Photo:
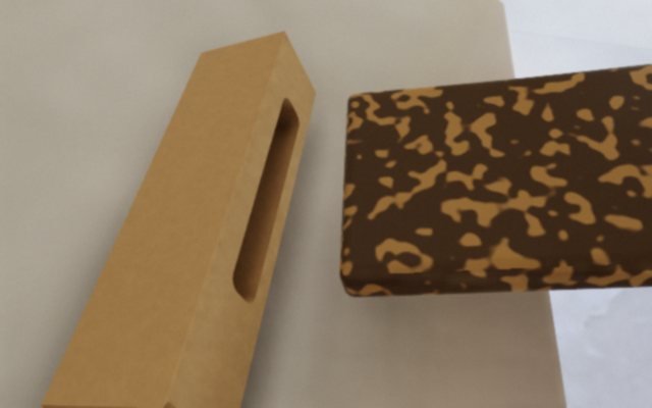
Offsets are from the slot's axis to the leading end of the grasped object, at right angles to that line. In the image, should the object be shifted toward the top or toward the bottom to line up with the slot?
Toward the top

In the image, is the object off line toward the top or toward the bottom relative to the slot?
Toward the bottom

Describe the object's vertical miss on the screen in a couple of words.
Too far down

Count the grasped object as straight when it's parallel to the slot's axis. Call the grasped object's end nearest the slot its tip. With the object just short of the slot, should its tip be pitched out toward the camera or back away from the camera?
Back away from the camera

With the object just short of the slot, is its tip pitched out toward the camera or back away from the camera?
Out toward the camera

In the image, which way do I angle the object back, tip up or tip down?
Tip down

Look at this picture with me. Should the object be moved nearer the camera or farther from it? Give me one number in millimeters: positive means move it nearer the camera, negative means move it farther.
-1 mm
